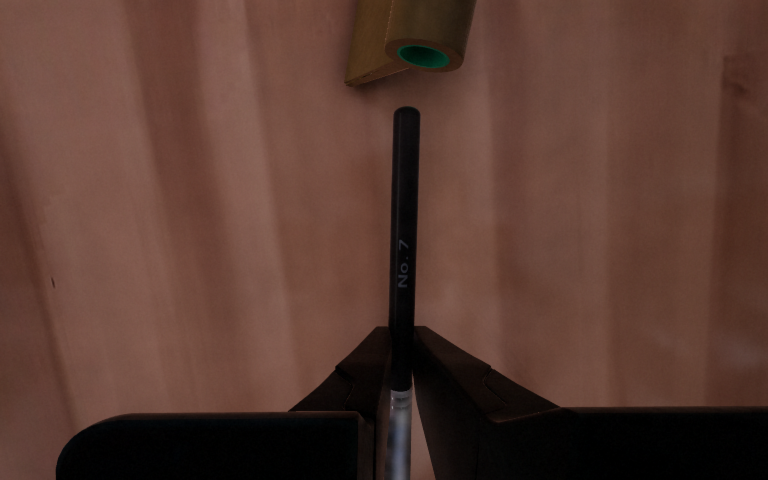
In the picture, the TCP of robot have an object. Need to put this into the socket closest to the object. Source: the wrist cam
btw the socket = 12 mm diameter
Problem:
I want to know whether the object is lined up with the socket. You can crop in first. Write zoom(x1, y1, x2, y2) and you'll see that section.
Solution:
zoom(270, 0, 520, 250)
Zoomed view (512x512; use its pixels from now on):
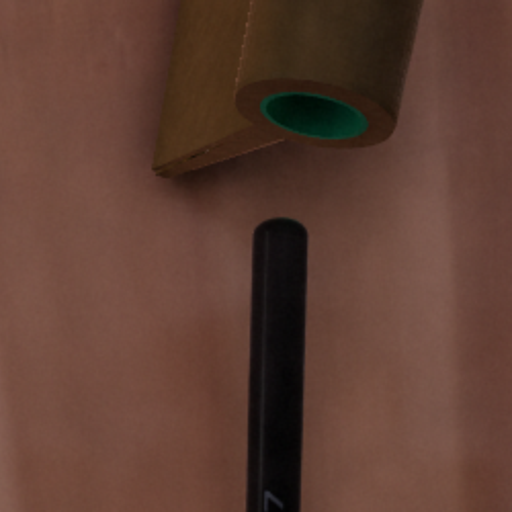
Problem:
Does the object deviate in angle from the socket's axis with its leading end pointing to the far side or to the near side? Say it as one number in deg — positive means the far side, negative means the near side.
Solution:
-4
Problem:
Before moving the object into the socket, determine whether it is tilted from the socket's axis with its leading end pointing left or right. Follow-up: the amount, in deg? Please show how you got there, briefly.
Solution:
Leading end at [280, 217]
30 mm back along its center line: [274, 452]
If it were straight, that would be at [234, 449]
The difference has a component of 40.0 px right
At about 7.45 px/mm, that's 40.0 / 7.45 = 5.4 mm
Its rear end leans asin(5.4 / 30) = 10° that way, so its leading end points left
So: Left, 10 degrees
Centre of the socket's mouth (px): [313, 117]
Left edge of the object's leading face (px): [253, 217]
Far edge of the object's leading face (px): [279, 221]
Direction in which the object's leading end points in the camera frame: [0.01, -0.98, -0.22]
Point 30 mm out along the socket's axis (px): [264, 359]
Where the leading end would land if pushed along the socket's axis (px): [301, 115]
